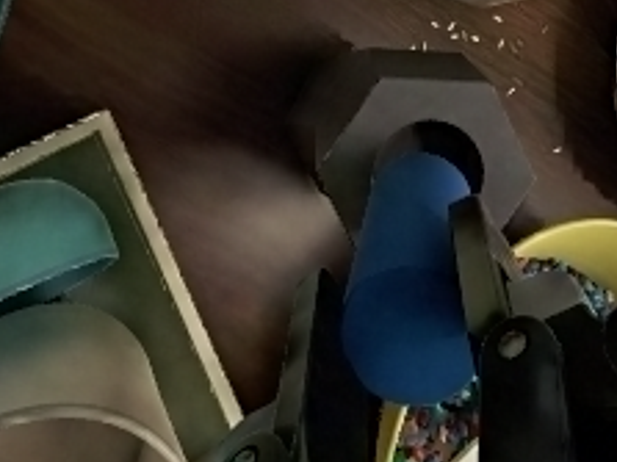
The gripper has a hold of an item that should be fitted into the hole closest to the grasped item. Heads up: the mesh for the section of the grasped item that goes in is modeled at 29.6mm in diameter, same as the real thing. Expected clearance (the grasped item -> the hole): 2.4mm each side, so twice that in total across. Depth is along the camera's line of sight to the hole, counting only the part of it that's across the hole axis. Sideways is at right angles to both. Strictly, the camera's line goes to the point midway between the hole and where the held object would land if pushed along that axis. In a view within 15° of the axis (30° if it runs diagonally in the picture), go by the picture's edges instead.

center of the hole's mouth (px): [428, 175]
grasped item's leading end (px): [420, 201]
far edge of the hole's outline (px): [447, 226]
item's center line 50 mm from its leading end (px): [412, 307]
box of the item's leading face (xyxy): [370, 151, 471, 250]
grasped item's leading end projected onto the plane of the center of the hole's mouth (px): [416, 190]
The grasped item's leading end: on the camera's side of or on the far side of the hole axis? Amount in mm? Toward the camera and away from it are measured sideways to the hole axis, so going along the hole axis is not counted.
far side, 3 mm
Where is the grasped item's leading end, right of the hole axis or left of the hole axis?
left
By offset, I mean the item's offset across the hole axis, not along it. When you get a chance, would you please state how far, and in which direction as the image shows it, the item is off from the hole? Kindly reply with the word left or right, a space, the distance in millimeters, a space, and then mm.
left 5 mm
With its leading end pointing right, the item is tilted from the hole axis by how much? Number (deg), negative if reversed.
+10
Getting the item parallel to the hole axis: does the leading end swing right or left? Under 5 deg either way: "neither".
left
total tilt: 11 deg
